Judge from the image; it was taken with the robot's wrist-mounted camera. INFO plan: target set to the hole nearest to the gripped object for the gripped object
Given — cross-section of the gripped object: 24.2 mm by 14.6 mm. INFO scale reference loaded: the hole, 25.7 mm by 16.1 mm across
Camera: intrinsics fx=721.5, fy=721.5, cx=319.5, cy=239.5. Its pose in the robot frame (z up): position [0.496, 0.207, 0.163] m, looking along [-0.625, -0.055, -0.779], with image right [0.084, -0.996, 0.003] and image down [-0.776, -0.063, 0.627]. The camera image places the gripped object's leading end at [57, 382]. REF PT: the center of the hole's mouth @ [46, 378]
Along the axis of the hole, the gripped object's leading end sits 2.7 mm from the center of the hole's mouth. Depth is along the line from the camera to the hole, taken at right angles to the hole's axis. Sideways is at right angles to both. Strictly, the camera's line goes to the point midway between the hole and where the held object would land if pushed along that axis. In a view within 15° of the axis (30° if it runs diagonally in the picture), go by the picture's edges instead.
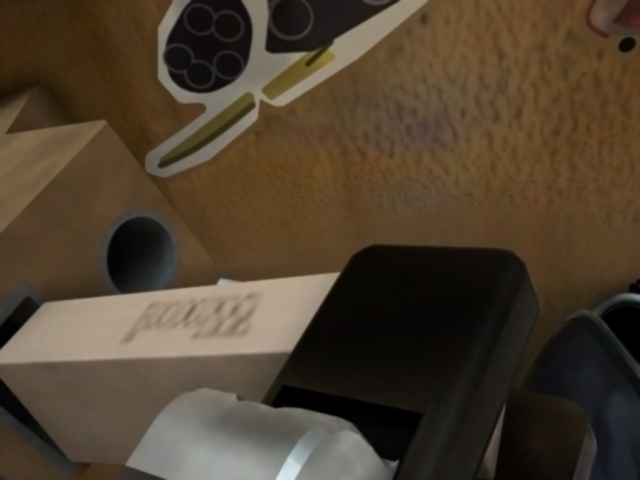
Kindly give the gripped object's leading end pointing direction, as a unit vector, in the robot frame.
[-0.47, 0.82, -0.32]
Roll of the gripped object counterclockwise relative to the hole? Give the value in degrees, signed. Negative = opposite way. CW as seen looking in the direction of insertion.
-8.0
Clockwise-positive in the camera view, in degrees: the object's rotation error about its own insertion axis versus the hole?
8.0°
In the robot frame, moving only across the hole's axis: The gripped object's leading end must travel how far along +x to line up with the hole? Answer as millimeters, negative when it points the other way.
1
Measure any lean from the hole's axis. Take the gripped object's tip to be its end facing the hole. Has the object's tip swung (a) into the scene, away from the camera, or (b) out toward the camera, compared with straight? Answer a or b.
b
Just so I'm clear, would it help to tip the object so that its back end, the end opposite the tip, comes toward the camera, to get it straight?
Yes
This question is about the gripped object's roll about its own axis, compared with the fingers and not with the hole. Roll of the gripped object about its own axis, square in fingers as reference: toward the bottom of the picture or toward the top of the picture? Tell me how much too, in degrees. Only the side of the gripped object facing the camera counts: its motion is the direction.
7.0 deg up
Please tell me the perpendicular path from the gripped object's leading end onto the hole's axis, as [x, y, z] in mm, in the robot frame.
[0.5, 0.3, 0.1]
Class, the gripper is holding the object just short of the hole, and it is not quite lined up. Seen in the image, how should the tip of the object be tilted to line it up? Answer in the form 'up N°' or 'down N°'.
up 9.8°
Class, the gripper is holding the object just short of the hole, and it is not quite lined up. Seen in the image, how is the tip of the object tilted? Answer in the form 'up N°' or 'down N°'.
down 9.8°
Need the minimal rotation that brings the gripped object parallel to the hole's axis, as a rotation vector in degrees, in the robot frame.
[-10, -5, 1]
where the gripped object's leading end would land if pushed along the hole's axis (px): [48, 380]
